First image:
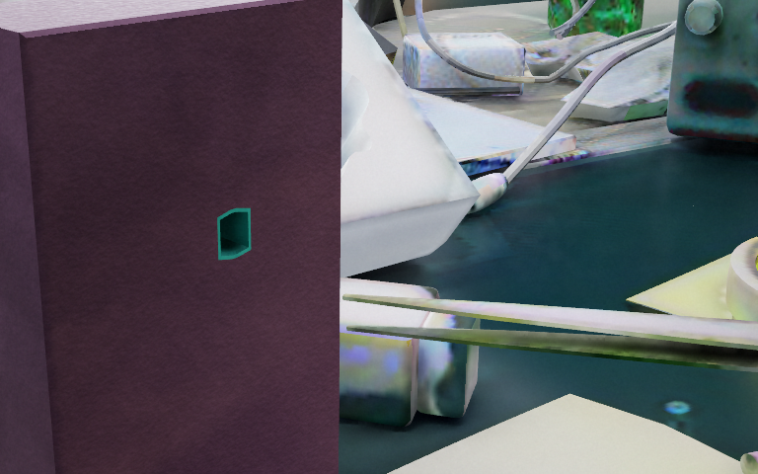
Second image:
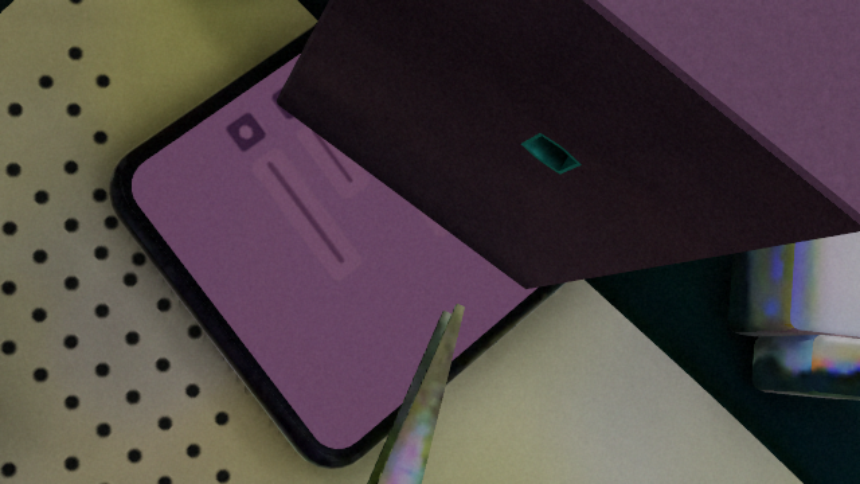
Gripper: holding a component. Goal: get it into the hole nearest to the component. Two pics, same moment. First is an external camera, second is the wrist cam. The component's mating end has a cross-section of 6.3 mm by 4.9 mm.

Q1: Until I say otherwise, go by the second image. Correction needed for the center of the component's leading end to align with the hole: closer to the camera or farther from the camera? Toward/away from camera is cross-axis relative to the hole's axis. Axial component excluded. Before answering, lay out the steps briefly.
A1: The second image: leading end at (453,308), hole at (550,154)
The first image: leading end at (345,312), hole at (234,233)
Let g be the gap along the axis, d the offset away from the second image's camera, and s the offset to the right in the second image
s ≈ 0.6 mm
In the second image it looks 26.6 mm out along the axis: 0.93 g + 0.37 d = 26.6
In the first image it looks 5.9 mm across the axis (down is positive): 0.75 d - 0.66 s = 5.9
Solving: g = 25.3 mm, d = 8.4 mm
Answer: closer
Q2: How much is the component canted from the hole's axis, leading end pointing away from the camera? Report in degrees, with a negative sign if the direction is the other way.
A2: 6
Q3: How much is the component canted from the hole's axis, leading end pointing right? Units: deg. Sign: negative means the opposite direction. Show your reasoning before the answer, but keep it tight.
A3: Leading end at (453,308)
20 mm back along its center line: (410,436)
If it were straight, that would be at (378,423)
The difference has a component of 33.6 px right
At about 7.07 px/mm, that's 33.6 / 7.07 = 4.8 mm
Its tail end leans asin(4.8 / 20) = 14° that way, so its leading end points left
Answer: -14
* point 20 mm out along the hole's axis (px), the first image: (313,262)
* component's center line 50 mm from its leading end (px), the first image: (633,335)
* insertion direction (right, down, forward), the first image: [-0.73, -0.24, 0.64]
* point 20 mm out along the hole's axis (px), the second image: (477,265)
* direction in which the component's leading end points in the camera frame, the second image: [0.32, -0.88, 0.35]
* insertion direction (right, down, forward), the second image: [0.54, -0.80, 0.24]
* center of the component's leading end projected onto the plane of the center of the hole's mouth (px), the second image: (542,173)
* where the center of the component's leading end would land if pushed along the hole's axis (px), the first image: (245,272)
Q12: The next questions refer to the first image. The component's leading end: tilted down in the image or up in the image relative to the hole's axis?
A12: down
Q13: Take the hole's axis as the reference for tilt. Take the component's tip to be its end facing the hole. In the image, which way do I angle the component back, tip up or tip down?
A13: Tip up
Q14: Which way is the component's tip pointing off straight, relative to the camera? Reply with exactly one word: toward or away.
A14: toward
